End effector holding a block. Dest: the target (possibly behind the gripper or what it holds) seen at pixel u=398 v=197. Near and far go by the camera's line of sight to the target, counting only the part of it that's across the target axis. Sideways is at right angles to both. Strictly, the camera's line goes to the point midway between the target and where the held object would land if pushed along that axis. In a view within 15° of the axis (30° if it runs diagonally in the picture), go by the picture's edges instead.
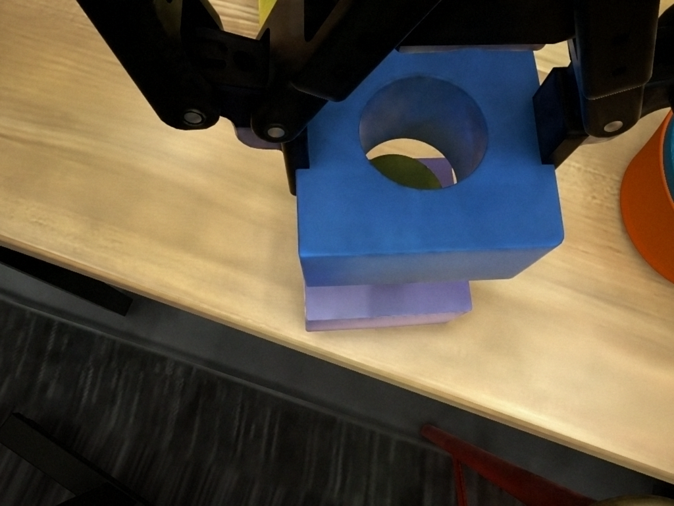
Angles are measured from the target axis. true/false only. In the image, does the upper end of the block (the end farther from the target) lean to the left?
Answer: true
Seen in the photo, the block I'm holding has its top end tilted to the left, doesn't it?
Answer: Yes
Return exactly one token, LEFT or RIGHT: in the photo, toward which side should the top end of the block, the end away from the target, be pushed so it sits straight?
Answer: RIGHT
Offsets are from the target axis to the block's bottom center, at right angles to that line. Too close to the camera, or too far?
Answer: Too far.
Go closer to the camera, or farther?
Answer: Closer.
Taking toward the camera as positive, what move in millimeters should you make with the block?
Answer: 2 mm
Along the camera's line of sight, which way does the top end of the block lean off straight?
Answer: Toward the camera
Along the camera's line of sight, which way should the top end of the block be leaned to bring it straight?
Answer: Away from the camera
